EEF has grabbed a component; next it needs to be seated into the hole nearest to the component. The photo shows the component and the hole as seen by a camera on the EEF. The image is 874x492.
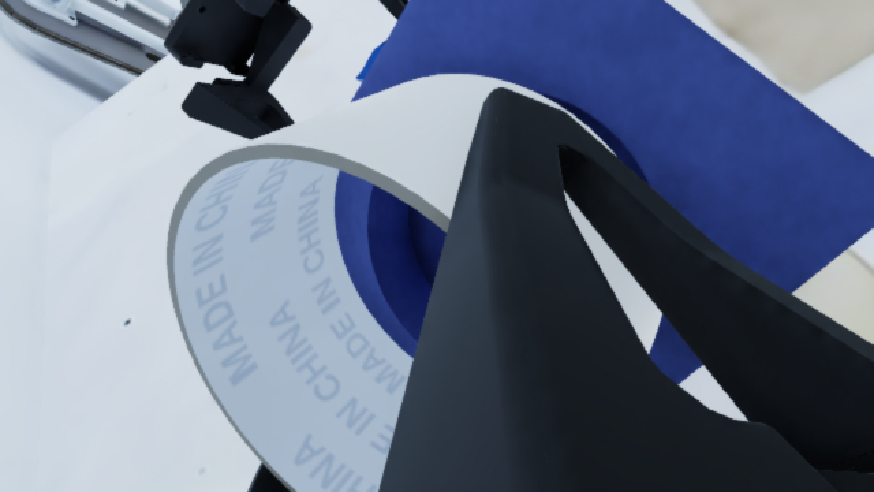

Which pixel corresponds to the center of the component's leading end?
(470, 261)
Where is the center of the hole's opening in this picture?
(499, 246)
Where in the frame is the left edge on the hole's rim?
(367, 231)
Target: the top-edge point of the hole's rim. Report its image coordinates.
(503, 88)
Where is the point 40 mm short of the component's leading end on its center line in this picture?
(361, 369)
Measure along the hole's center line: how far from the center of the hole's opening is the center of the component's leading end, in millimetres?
29.5 mm
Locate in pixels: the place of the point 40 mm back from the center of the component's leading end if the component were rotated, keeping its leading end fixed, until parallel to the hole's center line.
(381, 330)
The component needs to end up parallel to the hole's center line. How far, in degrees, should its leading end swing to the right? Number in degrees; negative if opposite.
-7
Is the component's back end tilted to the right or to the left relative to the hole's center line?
left
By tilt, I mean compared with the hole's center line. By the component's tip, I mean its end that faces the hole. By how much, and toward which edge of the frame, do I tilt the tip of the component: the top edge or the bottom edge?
12° toward the bottom edge
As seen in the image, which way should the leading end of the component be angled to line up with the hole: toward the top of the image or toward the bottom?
bottom
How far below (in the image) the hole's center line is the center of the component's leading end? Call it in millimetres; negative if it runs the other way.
-4.3
